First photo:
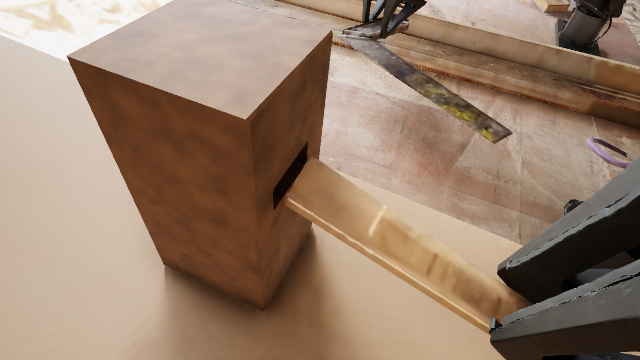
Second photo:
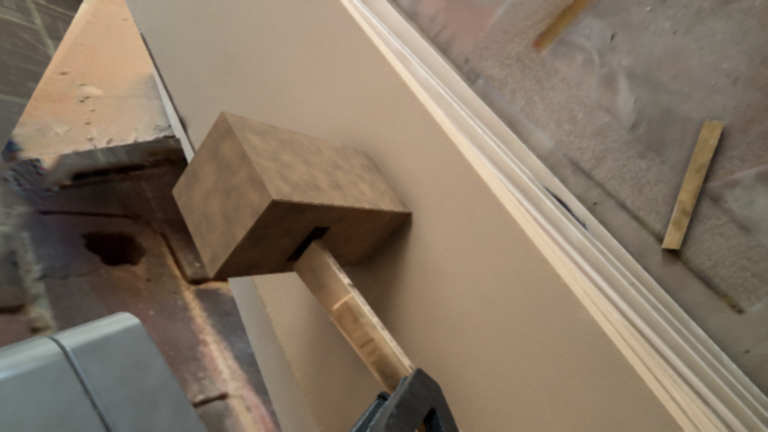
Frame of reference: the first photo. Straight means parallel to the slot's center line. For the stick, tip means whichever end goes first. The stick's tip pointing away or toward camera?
toward
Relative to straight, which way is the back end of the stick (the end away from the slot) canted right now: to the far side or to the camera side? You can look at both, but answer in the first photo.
Far side
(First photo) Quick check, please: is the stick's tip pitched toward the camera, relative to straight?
Yes
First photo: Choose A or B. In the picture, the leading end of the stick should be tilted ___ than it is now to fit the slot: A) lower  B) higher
A
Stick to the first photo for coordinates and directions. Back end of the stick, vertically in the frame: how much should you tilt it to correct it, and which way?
12°, up
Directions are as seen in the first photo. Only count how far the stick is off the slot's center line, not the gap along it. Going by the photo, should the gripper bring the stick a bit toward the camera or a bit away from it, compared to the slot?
A bit away from the camera, 3 mm.
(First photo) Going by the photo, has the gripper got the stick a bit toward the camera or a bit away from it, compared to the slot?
A bit toward the camera, 3 mm.
